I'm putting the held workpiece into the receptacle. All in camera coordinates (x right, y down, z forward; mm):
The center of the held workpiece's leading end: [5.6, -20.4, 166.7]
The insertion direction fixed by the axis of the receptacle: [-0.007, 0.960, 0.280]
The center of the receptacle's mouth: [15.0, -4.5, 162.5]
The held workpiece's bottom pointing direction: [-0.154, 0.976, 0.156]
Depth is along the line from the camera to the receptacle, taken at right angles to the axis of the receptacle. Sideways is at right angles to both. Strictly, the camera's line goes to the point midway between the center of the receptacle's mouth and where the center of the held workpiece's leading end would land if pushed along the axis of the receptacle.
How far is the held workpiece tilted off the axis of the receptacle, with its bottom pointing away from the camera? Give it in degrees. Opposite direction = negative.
-7.7

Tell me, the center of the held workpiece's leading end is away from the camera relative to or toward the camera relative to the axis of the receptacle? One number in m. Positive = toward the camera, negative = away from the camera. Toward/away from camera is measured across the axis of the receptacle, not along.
-0.0078

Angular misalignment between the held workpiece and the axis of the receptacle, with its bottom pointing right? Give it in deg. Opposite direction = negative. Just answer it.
-8.0

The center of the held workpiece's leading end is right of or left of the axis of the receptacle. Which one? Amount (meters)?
0.0100 m left
